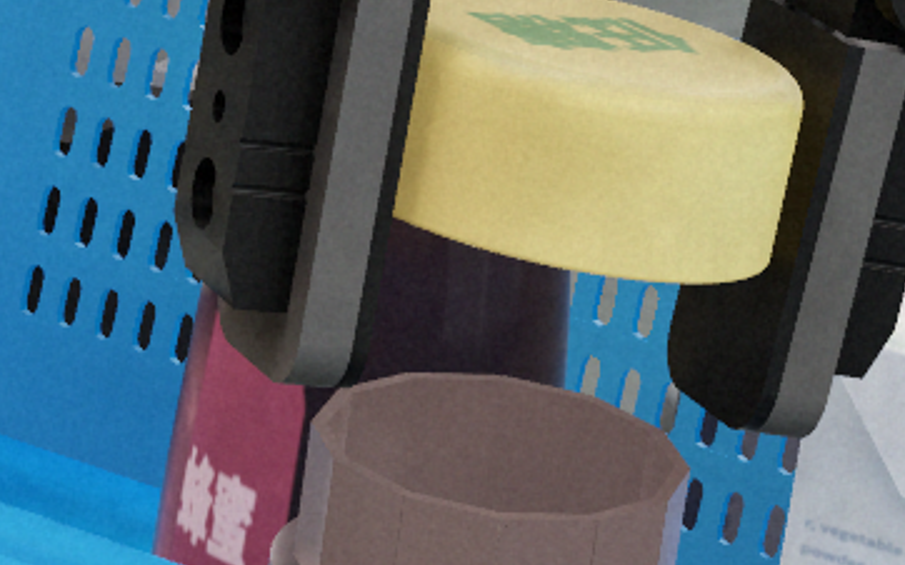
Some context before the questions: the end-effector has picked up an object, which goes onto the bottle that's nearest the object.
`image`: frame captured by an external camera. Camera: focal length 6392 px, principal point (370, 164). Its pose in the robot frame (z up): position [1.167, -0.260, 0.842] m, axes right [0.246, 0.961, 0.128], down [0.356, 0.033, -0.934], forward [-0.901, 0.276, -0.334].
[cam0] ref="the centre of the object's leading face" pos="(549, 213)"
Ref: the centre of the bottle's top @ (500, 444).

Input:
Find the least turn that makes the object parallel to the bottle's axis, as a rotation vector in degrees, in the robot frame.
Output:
[6, 5, 0]
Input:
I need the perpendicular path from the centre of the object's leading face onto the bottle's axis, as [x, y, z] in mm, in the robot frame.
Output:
[2.0, -2.1, 0.0]
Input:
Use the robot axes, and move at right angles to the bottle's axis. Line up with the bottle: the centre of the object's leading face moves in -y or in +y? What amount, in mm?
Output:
-y, 2 mm
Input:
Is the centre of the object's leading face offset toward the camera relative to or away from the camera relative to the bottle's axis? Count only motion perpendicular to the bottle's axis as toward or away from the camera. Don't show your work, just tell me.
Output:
away
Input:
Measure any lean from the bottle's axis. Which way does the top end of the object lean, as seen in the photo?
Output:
Right
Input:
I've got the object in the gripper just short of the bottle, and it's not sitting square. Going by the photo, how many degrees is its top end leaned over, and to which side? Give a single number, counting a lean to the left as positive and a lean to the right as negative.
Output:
-4.3°
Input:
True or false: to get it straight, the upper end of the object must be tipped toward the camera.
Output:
True
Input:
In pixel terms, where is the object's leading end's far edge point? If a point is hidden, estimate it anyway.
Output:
(554, 164)
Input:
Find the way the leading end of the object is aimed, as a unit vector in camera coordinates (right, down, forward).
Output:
[-0.21, 0.95, 0.22]
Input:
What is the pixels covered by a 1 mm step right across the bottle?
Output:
11.0
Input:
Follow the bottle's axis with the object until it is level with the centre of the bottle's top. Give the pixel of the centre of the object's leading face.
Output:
(516, 436)
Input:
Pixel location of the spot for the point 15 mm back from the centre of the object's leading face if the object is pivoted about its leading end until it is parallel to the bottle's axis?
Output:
(572, 57)
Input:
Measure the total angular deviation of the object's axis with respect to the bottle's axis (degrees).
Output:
7.9°
